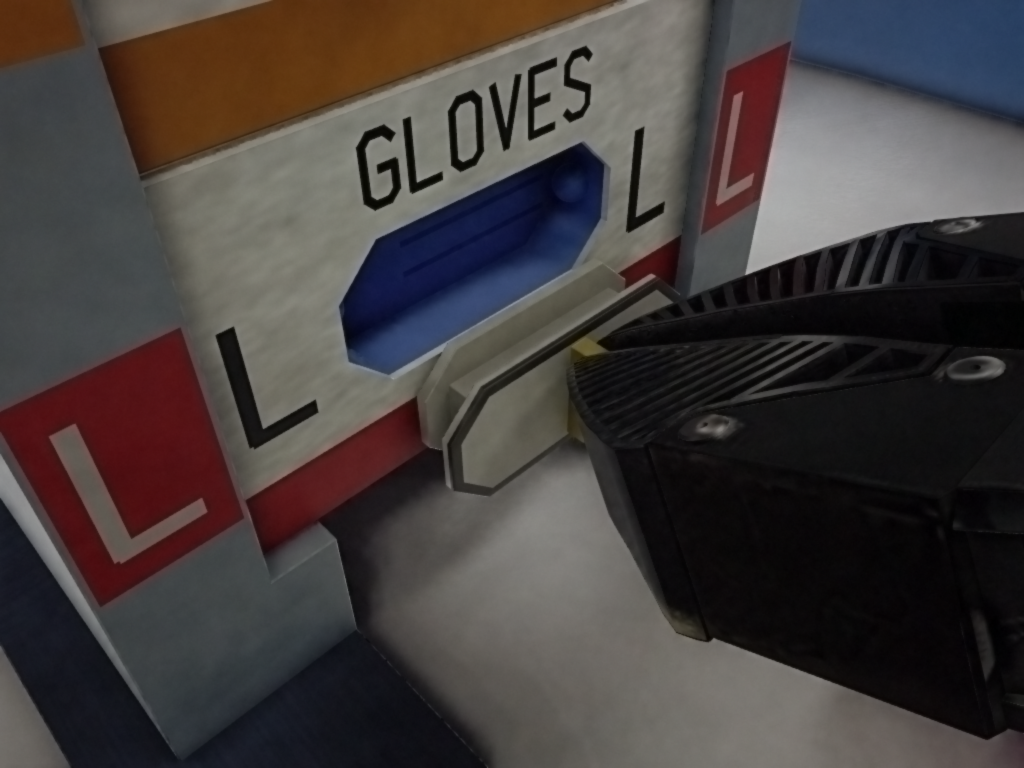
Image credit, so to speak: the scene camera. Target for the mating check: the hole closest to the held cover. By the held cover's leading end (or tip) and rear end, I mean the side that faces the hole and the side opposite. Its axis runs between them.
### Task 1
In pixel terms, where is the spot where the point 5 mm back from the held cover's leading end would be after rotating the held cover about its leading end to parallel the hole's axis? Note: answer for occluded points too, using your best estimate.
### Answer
[544, 365]
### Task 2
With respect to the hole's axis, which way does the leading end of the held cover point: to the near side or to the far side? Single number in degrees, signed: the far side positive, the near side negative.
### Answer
0
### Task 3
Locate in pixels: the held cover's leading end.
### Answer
[524, 352]
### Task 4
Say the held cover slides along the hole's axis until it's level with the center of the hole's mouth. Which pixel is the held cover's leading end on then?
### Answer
[519, 349]
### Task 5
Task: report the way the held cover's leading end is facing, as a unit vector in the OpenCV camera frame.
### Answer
[-0.69, -0.47, 0.55]
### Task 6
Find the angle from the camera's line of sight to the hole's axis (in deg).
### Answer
52
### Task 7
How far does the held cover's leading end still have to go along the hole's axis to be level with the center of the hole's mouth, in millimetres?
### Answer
1.3 mm
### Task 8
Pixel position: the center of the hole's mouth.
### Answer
[489, 258]
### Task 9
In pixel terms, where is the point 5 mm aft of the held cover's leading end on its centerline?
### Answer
[544, 365]
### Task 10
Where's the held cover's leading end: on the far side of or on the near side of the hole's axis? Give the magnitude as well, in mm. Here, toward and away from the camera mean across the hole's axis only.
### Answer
21.3 mm to the far side
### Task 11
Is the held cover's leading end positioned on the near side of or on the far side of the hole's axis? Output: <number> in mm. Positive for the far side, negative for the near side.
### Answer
21.3
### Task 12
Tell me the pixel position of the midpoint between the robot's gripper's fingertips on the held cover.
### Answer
[593, 386]
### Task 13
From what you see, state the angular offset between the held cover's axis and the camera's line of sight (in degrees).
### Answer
57
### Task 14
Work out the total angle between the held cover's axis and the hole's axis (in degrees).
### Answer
0
